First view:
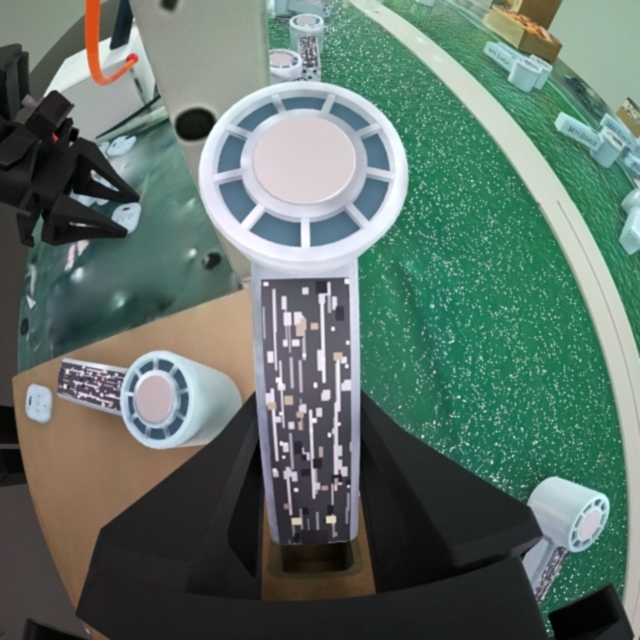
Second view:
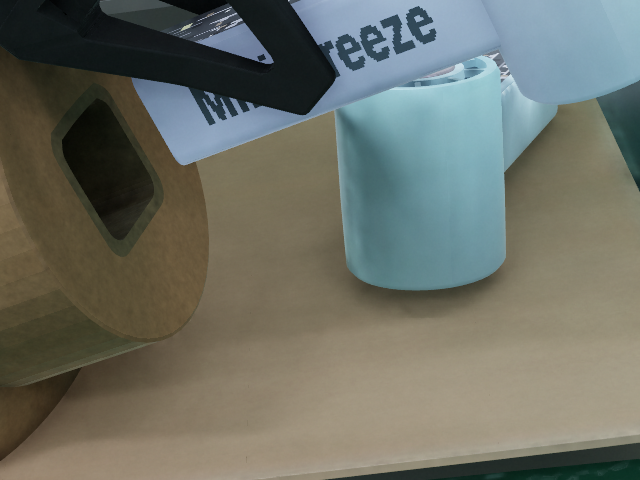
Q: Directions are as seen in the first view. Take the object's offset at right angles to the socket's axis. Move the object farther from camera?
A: Yes
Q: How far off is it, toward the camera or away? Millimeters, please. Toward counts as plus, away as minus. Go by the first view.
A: +12.1 mm
